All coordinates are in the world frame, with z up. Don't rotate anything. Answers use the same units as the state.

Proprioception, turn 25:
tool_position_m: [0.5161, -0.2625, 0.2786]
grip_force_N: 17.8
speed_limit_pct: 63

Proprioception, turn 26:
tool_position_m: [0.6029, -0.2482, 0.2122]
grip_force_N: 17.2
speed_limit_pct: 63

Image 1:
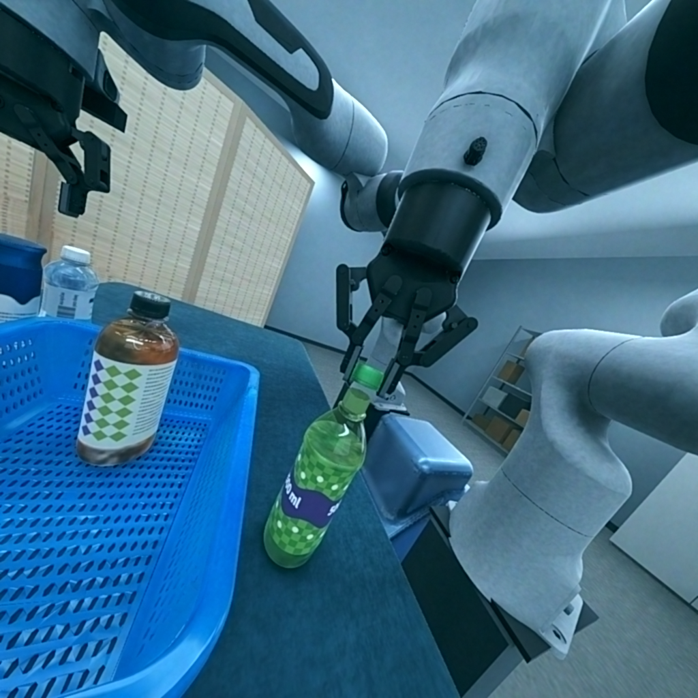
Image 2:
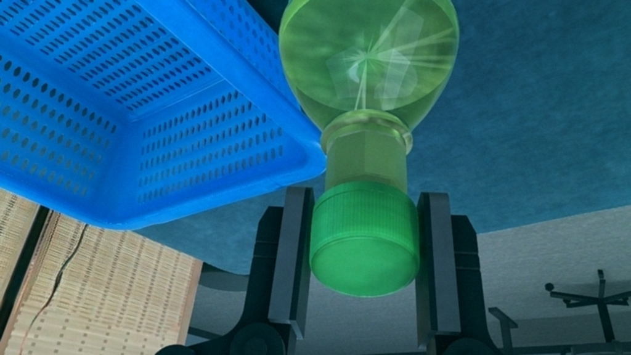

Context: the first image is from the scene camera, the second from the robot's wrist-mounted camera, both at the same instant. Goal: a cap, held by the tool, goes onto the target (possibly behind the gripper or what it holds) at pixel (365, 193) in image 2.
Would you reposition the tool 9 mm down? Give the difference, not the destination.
[0.0000, 0.0000, -0.0090]

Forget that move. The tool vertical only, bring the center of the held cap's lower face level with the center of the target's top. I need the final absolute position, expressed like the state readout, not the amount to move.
[0.6029, -0.2482, 0.2027]
